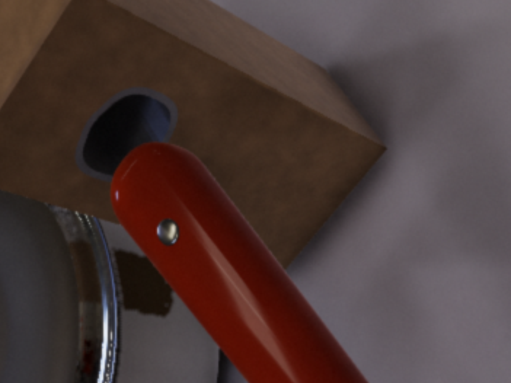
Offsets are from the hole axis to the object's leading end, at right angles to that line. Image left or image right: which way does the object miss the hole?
Image left
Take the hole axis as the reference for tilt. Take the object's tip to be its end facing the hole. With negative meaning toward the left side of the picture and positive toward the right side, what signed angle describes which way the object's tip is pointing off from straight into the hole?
-7°
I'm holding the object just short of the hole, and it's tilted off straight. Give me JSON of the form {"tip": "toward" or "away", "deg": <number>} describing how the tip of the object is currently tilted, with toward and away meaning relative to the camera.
{"tip": "toward", "deg": 16}
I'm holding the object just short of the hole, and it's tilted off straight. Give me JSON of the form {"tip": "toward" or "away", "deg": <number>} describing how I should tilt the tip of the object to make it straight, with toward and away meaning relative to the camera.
{"tip": "away", "deg": 16}
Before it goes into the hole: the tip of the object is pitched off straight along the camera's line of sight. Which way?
Toward the lens
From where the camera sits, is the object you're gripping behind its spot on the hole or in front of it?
In front
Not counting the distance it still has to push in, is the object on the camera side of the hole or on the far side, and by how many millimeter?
On the camera side, 8.2 mm.
